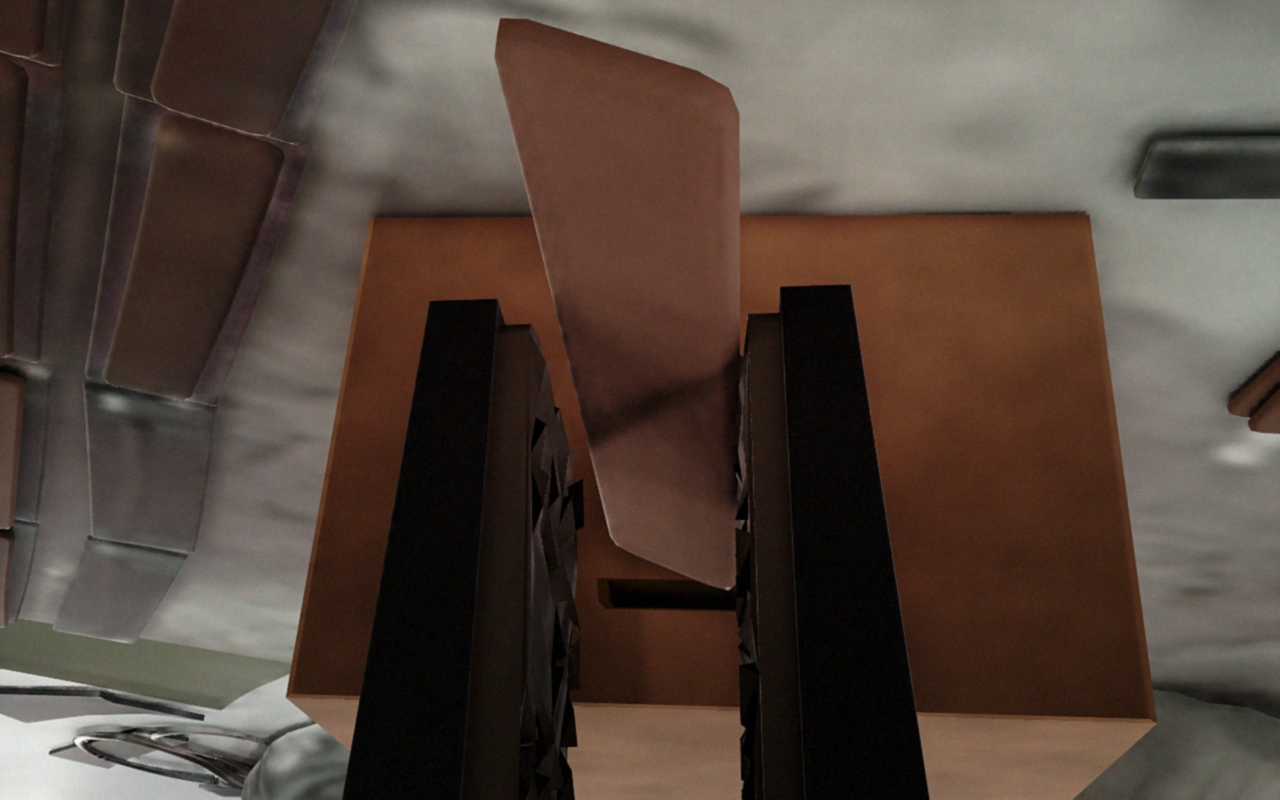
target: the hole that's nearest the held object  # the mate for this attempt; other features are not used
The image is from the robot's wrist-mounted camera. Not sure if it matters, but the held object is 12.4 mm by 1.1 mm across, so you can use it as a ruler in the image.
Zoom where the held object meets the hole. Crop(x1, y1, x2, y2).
crop(460, 330, 880, 750)
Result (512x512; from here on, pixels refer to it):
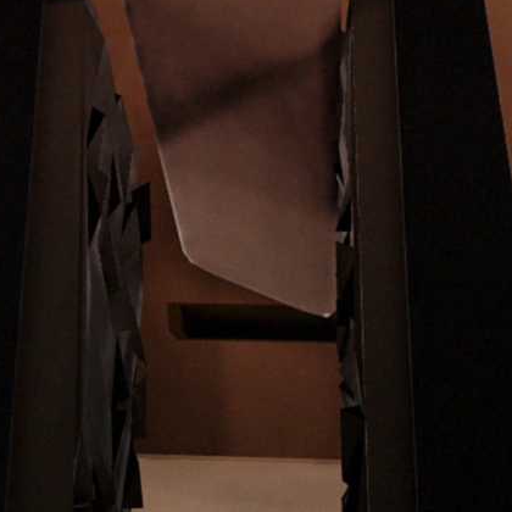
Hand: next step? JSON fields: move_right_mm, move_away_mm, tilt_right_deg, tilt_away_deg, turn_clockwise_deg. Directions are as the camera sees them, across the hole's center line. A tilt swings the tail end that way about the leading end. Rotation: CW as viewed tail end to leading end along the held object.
{"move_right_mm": 0.1, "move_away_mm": 0.5, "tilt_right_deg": 0, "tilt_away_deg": 0, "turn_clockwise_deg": -22}
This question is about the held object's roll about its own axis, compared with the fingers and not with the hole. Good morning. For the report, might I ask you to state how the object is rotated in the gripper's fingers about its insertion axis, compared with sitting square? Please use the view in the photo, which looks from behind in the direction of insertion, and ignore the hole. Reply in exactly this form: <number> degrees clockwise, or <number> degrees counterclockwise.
24.2 degrees clockwise
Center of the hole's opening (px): (267,323)
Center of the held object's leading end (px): (260,289)
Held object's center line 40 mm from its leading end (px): (223,13)
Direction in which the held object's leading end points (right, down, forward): [0.07, 0.46, 0.88]
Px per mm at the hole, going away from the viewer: 12.3
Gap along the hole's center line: 8.9 mm
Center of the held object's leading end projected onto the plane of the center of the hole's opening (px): (266,329)
